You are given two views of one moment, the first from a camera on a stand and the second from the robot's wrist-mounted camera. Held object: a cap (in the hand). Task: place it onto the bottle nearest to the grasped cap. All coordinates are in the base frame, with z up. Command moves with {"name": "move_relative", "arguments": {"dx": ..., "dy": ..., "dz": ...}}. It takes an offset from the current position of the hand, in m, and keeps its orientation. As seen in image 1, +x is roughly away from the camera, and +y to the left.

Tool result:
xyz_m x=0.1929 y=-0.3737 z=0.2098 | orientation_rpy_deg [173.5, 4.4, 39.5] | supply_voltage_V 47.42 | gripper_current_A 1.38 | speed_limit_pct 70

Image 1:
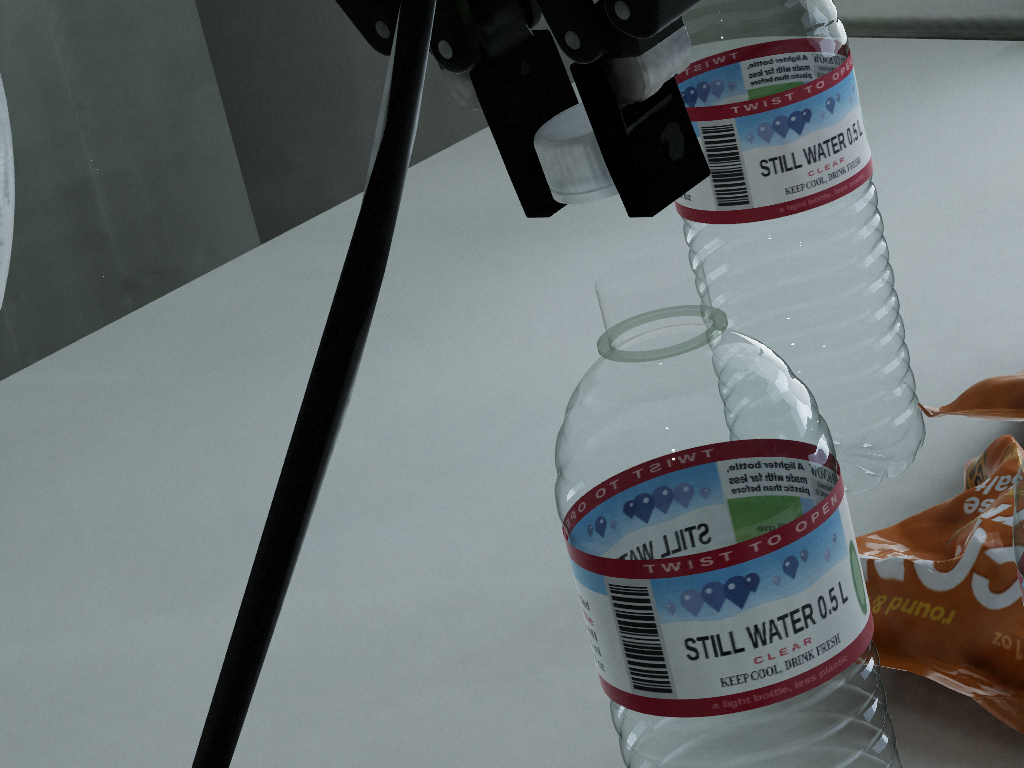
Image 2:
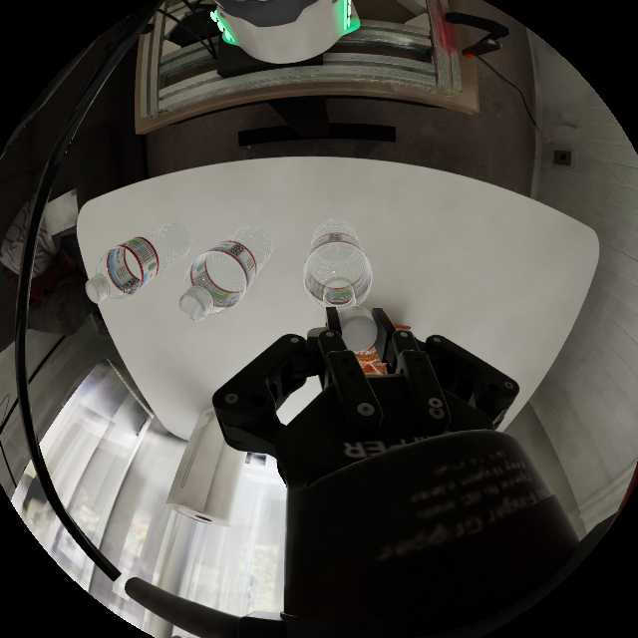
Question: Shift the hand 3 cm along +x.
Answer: {"name": "move_relative", "arguments": {"dx": 0.0300, "dy": 0.0000, "dz": 0.0000}}

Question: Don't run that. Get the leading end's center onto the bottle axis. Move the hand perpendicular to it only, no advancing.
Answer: {"name": "move_relative", "arguments": {"dx": -0.0113, "dy": -0.0022, "dz": 0.0000}}

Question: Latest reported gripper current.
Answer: 1.38 A
